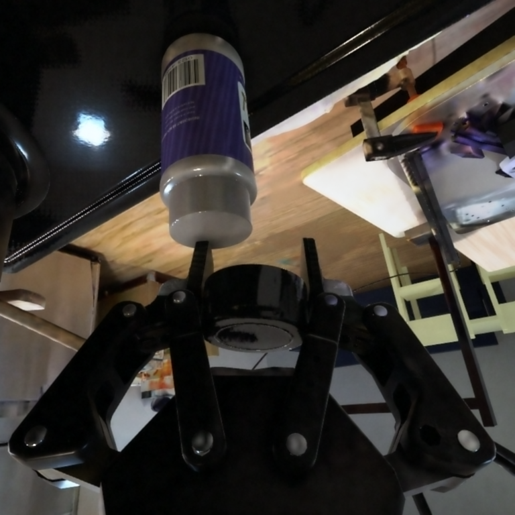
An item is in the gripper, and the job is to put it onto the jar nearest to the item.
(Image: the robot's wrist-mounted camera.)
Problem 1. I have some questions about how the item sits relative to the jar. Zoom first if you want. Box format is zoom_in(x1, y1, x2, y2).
zoom_in(80, 160, 350, 430)
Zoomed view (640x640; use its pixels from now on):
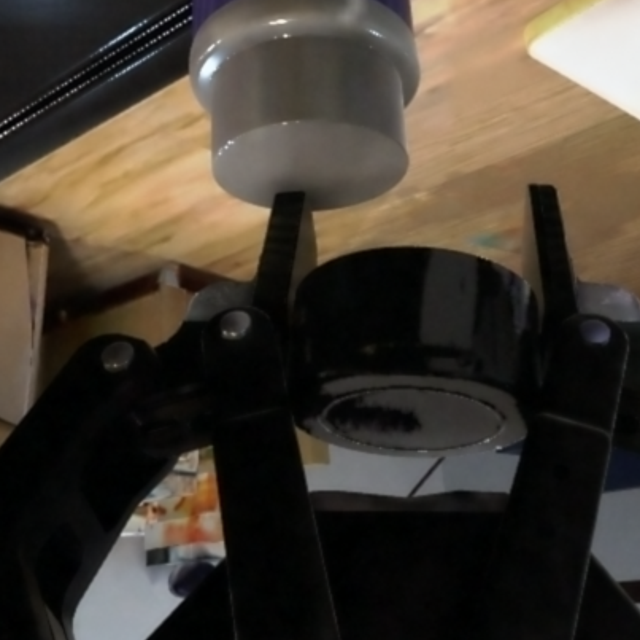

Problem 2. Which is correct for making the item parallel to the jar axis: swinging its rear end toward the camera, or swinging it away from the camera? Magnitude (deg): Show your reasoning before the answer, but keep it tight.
If it were straight, the item would be seen about 73° from end-on
It's seen about 63° from end-on
Its rear end leans 73 - 63 = 10° toward the camera, so its leading end points away from the camera
So: away, 10°

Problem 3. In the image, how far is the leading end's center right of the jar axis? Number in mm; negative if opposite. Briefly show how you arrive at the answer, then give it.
Leading end at (416, 308), jar at (312, 171)
Gap along the axis ≈ 29.8 mm
Pushed straight on, it lands at (402, 165)
Its miss has a component of 89.8 px right
Scale that way ≈ 5.04 px/mm
Offset = 89.8 / 5.04 = 17.8 mm
So: 17.8

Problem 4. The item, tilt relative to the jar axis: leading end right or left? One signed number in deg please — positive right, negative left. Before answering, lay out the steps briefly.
Leading end at (416, 308)
20 mm back along its center line: (411, 412)
If it were straight, that would be at (427, 417)
The difference has a component of 15.7 px left
At about 5.74 px/mm, that's 15.7 / 5.74 = 2.7 mm
Its rear end leans asin(2.7 / 20) = 8° that way, so its leading end points right
So: 8
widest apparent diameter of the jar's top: 199 px
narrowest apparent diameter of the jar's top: 90 px
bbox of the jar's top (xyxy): [210, 121, 409, 211]
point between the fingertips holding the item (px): (419, 211)
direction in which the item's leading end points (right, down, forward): [0.03, -0.84, 0.54]
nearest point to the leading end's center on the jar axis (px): (319, 316)
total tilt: 13°
